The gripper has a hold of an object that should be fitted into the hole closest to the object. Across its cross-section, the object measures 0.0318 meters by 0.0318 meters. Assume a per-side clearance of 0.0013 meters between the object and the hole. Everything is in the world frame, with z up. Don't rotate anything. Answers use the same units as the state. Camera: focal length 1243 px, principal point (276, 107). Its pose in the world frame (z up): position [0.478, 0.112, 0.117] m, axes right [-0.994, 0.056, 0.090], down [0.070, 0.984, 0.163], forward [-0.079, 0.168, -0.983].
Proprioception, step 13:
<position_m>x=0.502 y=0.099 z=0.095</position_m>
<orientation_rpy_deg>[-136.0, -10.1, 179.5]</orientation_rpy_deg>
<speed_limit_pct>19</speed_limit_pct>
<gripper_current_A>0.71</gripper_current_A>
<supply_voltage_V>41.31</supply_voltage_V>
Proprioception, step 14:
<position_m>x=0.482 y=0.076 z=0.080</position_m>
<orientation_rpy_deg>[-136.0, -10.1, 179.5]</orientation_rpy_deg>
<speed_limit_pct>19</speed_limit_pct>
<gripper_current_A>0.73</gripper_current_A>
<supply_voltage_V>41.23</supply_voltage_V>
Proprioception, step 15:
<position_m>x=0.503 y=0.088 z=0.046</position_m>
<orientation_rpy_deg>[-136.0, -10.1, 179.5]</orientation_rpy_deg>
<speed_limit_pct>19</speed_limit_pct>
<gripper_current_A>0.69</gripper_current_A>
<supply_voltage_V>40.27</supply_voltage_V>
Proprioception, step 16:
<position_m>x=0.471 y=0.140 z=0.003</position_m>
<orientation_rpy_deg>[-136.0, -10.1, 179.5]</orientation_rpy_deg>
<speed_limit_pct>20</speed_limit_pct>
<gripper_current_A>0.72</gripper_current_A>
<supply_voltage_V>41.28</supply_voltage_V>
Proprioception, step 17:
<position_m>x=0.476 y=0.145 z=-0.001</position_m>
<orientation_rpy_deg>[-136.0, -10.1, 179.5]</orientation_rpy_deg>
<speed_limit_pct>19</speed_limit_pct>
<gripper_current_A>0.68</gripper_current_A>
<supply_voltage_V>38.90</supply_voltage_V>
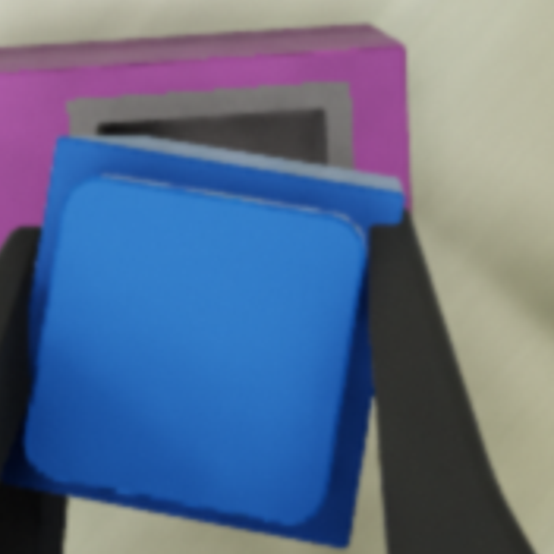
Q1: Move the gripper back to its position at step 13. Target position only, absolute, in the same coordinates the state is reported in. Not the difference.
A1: x=0.502 y=0.099 z=0.095
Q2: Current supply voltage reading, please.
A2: 38.90 V
